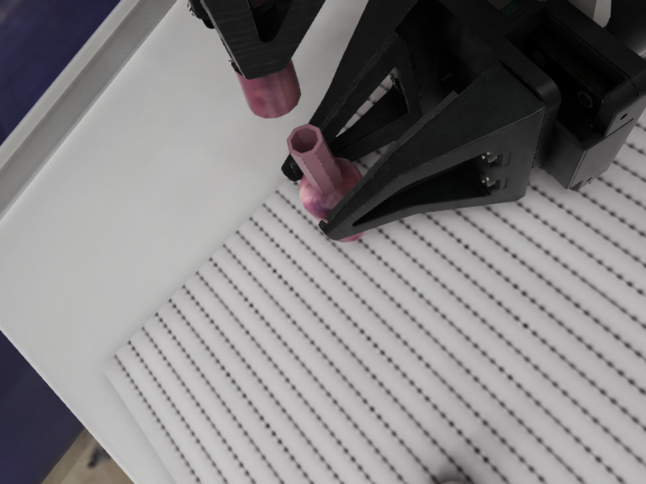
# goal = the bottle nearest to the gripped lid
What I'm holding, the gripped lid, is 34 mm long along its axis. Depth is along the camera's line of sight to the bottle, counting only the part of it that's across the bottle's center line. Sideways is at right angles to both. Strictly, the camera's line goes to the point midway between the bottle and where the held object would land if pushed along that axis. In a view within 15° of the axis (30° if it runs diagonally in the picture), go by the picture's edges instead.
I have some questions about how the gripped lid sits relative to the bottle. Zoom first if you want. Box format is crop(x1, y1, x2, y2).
crop(210, 50, 330, 170)
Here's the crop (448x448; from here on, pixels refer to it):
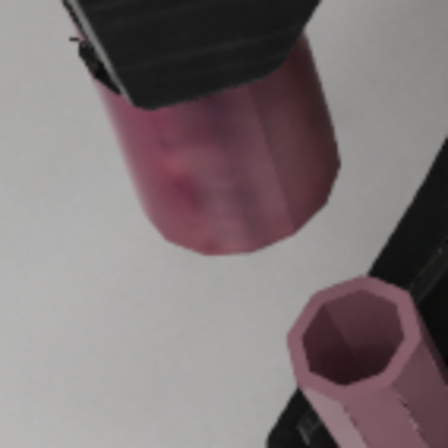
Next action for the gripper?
Tilt the gripped lid's top 9° left, pivoting on its bottom. Shift the gripped lid 1.3 mm right and 7.2 mm closer to the camera. Then slide it straight on.
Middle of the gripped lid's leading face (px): (242, 181)
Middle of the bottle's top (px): (352, 336)
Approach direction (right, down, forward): [0.26, 0.31, 0.91]
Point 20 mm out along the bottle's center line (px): (272, 199)
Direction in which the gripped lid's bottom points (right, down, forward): [0.13, 0.41, 0.90]
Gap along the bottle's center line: 15.4 mm
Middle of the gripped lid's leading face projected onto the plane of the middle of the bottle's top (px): (305, 286)
